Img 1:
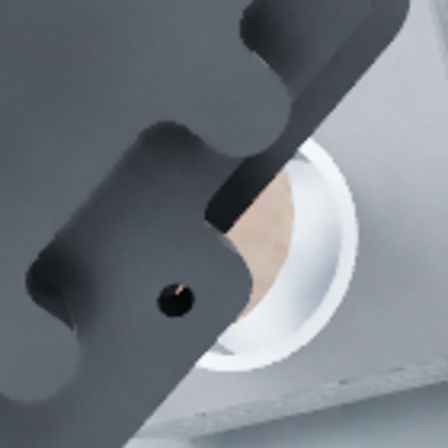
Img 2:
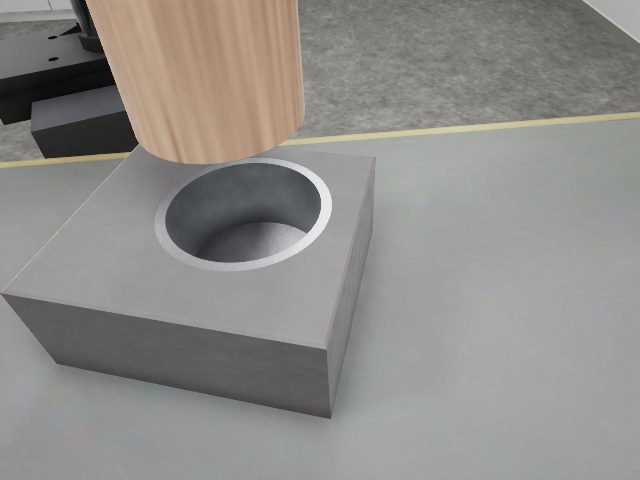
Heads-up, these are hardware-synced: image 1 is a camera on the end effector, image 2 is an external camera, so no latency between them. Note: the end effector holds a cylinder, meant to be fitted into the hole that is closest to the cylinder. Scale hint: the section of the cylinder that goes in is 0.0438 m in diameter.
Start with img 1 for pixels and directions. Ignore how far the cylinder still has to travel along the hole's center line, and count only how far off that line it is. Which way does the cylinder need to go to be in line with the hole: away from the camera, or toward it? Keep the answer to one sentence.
It needs to go away from the camera.

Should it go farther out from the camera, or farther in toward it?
Farther out from the camera, 3 mm.

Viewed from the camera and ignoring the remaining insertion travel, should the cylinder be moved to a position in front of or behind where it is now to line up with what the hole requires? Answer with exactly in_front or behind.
behind
